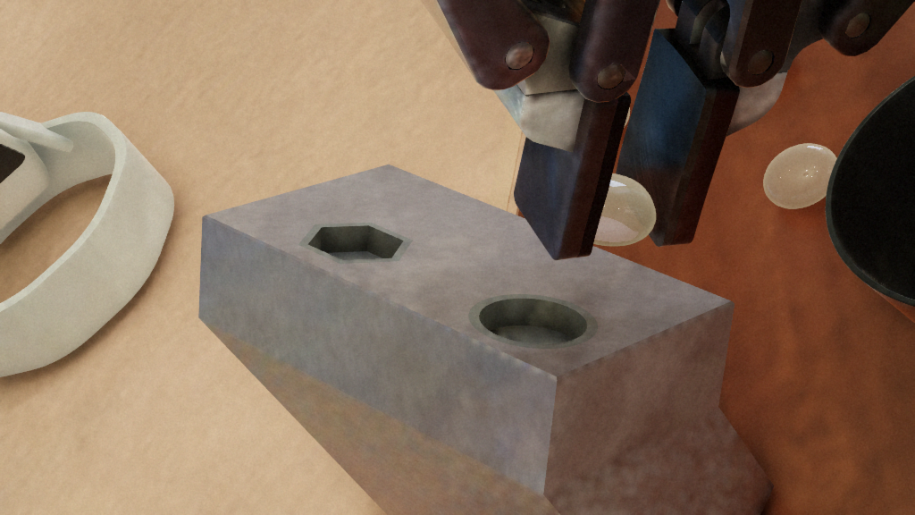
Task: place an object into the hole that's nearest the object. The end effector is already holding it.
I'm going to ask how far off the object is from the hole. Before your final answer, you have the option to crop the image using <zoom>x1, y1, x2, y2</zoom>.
<zoom>380, 80, 800, 500</zoom>
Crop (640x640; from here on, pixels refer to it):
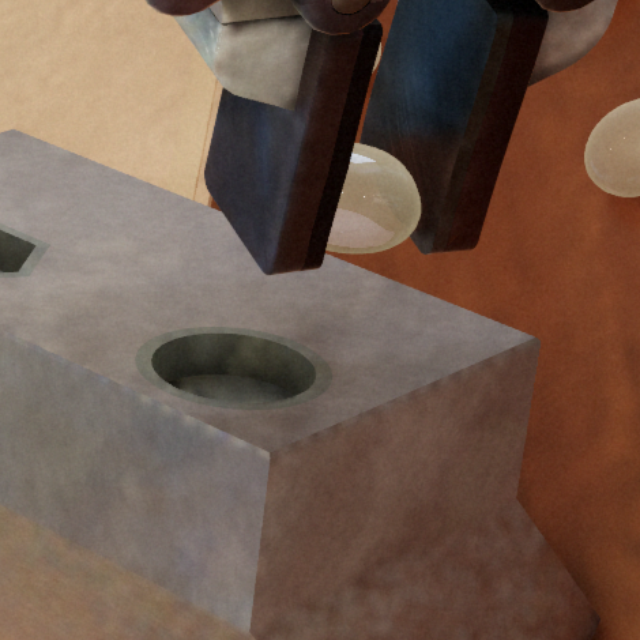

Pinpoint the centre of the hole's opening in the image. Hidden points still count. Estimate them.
x=233, y=367

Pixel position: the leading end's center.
x=340, y=226

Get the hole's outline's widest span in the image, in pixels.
165

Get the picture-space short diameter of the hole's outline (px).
68

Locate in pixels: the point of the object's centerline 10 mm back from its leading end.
x=352, y=157

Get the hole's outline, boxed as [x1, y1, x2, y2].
[151, 333, 315, 402]

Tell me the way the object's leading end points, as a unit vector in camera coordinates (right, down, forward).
[-0.11, 0.86, 0.50]

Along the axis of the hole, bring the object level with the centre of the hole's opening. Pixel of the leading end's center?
x=321, y=374

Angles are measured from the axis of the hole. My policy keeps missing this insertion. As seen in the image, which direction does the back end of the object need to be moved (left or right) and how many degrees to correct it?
Left, 2 degrees

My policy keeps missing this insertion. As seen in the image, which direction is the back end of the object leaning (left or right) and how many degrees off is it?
Right, 2 degrees

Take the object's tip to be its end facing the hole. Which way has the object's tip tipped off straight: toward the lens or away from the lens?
Away from the lens, by 8°.

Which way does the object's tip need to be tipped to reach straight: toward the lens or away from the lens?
Toward the lens, by 8°.
